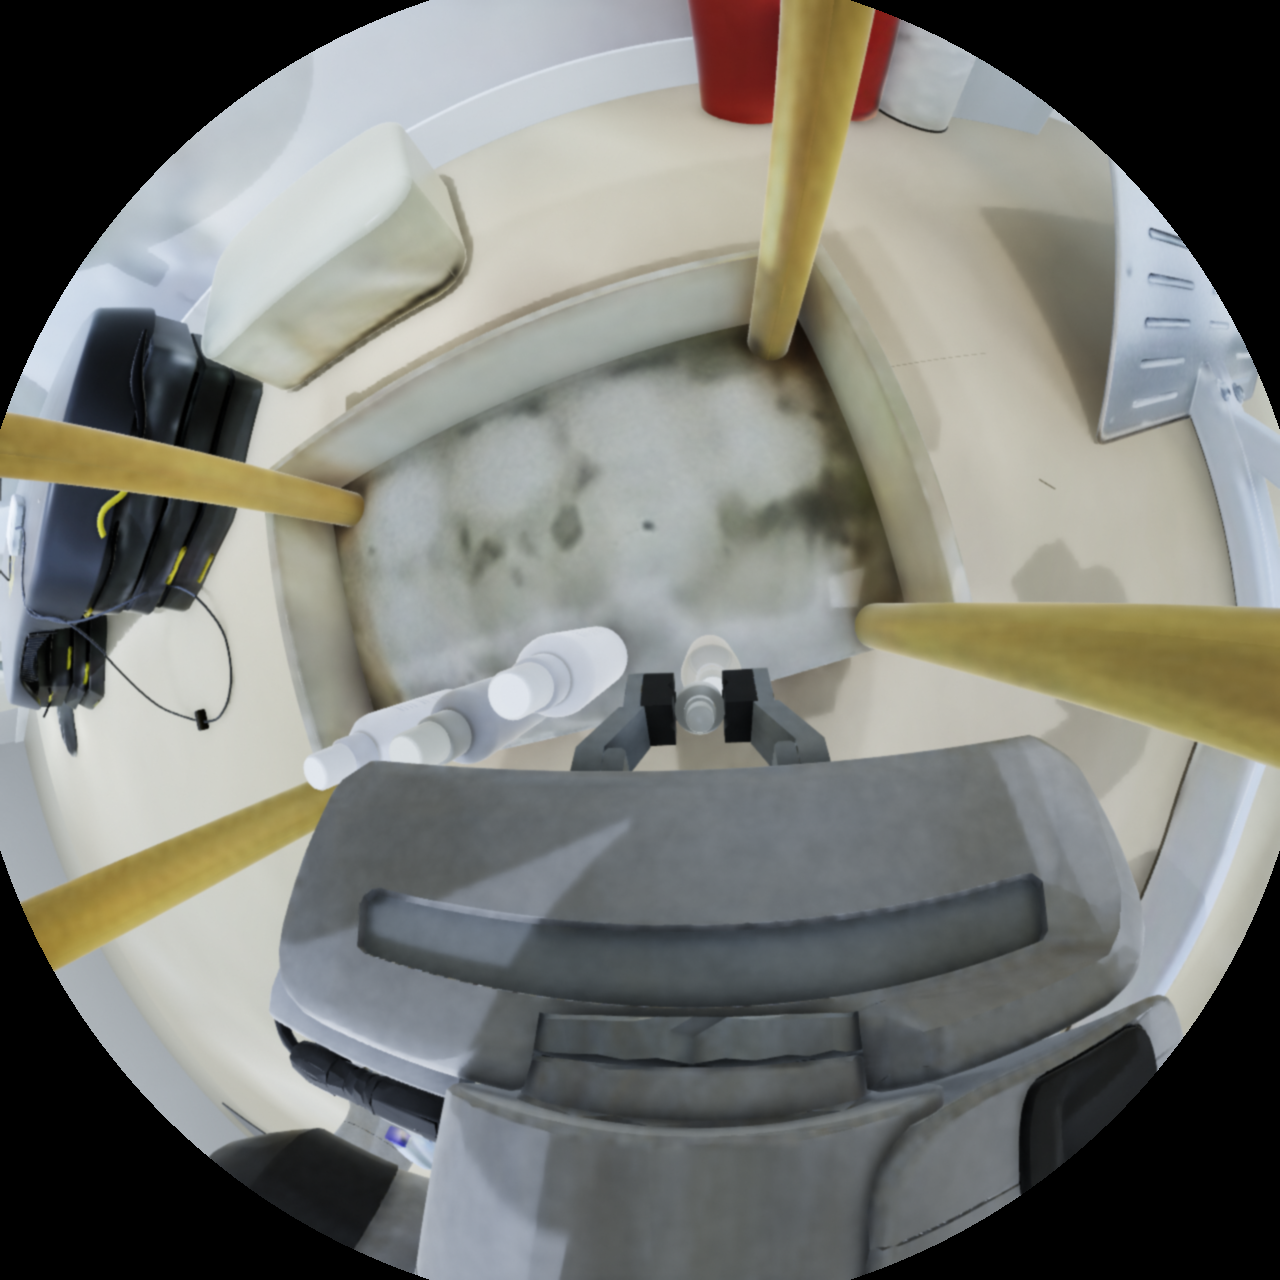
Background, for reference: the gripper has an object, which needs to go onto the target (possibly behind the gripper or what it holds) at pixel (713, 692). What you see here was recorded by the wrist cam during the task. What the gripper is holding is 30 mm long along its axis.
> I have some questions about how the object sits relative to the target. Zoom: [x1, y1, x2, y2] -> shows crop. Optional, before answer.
[650, 650, 760, 760]
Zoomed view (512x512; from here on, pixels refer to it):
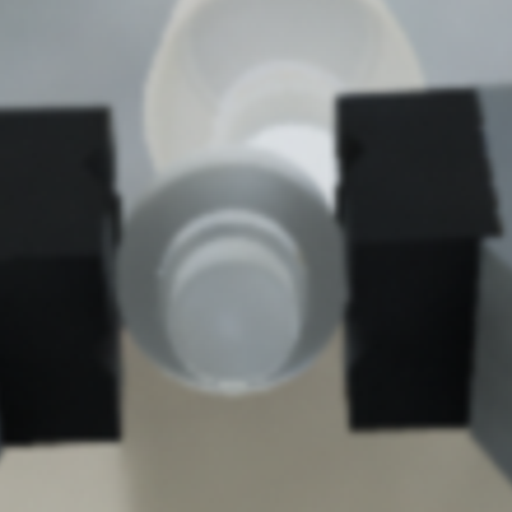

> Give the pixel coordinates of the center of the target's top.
[293, 199]

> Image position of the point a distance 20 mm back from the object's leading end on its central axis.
[232, 296]

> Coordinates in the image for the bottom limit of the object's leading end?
[229, 358]

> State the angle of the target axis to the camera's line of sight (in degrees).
10

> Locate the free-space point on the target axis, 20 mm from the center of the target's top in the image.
[297, 255]

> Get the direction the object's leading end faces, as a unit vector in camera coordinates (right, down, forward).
[0.12, 0.00, 0.99]

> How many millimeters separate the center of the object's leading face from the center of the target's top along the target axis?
Hard to tell when looking along the axis: probably 0 to 7 mm. A side view would help.

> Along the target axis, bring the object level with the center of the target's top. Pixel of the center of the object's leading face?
[232, 244]

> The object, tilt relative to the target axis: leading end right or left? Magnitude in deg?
1° left

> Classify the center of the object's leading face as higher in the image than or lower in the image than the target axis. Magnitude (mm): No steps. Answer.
3.4 mm lower

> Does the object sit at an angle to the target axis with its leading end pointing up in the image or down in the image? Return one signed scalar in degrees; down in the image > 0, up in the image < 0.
4

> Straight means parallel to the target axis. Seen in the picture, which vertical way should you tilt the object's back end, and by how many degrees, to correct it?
Down, 4°

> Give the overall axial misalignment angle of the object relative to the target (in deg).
4
